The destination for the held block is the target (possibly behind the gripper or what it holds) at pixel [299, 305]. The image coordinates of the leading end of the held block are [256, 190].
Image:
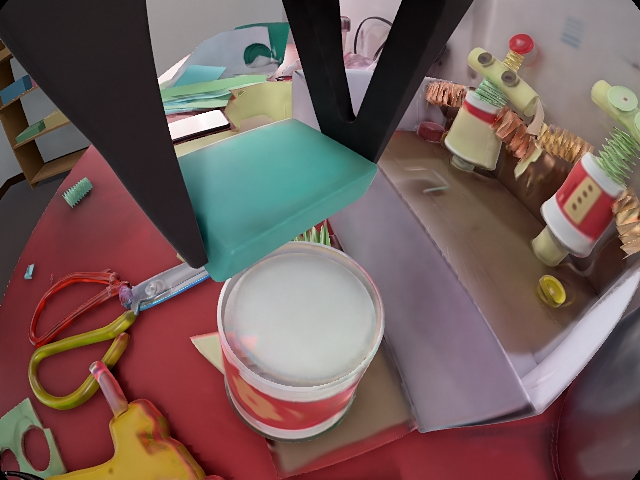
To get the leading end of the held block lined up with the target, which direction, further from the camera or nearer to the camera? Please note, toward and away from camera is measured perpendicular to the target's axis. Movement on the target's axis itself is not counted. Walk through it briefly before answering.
Lower end at [256, 190], target at [299, 305]
Gap along the axis ≈ 29.9 mm
Pushed straight in, it lands at [265, 260]
Its miss has a component of 47.4 px further from the camera
Scale that way ≈ 2.52 px/mm
Offset = 47.4 / 2.52 = 18.8 mm
So: nearer

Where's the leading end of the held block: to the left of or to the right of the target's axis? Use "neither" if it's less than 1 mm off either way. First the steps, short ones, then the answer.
Lower end at [256, 190], target at [299, 305]
Gap along the axis ≈ 29.9 mm
Pushed straight in, it lands at [265, 260]
Its miss has a component of 29.7 px to the left
Scale that way ≈ 3.06 px/mm
Offset = 29.7 / 3.06 = 9.7 mm
So: left

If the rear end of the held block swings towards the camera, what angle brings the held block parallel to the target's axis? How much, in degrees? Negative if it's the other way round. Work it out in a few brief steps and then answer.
Lower end at [256, 190]
10 mm back along its center line: [253, 159]
If it were straight, that would be at [253, 158]
The difference has a component of 0.6 px nearer to the camera
At about 1.97 px/mm, that's 0.6 / 1.97 = 0.3 mm
Its rear end leans asin(0.3 / 10) = 2° that way, so its lower end points further from the camera
So: -2

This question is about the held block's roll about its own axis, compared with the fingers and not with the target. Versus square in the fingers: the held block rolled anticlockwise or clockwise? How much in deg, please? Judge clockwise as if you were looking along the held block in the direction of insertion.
anticlockwise, 1°

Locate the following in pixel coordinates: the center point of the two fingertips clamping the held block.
[282, 202]

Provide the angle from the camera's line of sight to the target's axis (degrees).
29°

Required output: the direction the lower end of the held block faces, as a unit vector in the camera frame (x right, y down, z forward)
[-0.08, 0.66, 0.74]
